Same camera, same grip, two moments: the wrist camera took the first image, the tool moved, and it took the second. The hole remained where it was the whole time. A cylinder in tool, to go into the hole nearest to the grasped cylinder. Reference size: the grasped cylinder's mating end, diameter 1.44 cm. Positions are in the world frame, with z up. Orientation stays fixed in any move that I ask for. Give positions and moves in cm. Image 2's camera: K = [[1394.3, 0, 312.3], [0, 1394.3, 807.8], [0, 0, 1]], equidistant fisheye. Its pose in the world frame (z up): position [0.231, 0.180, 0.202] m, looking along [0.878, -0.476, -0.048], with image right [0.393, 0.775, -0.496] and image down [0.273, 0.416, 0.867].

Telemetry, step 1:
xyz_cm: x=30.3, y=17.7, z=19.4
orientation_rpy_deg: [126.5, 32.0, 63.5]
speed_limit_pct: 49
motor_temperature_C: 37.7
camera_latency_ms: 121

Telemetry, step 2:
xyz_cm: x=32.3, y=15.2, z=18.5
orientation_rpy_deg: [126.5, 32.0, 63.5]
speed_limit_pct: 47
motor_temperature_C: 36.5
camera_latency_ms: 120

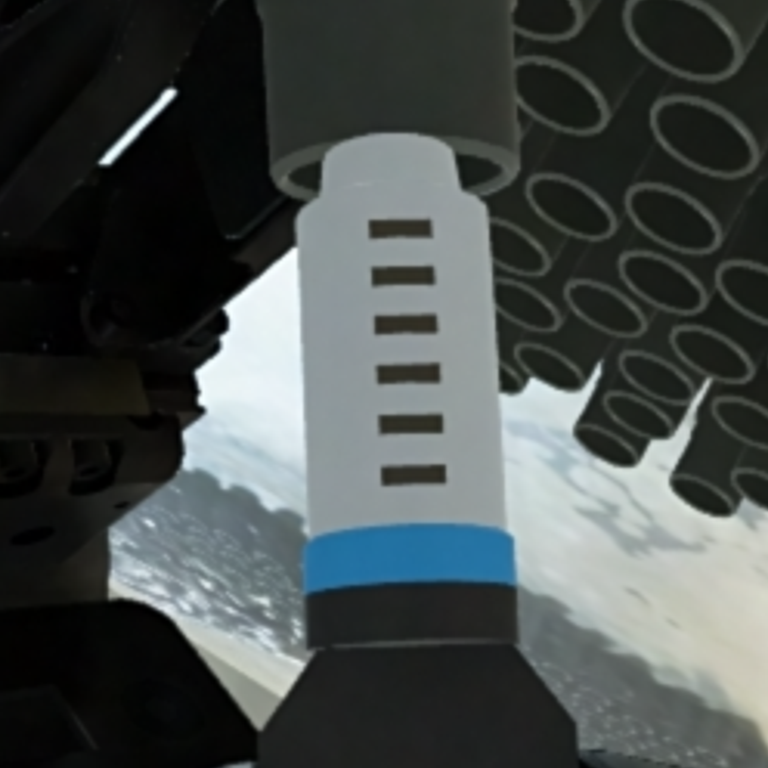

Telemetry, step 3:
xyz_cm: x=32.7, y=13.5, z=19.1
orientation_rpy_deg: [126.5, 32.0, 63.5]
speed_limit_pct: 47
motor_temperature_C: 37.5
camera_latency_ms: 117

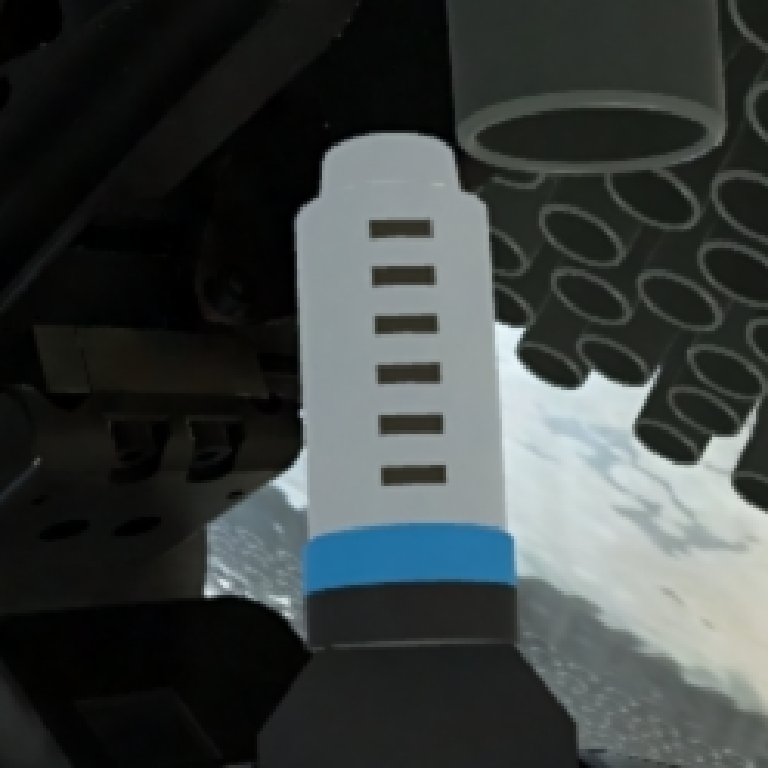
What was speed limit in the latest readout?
47%
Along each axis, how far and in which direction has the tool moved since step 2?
x=0.4, y=-1.7, z=0.6
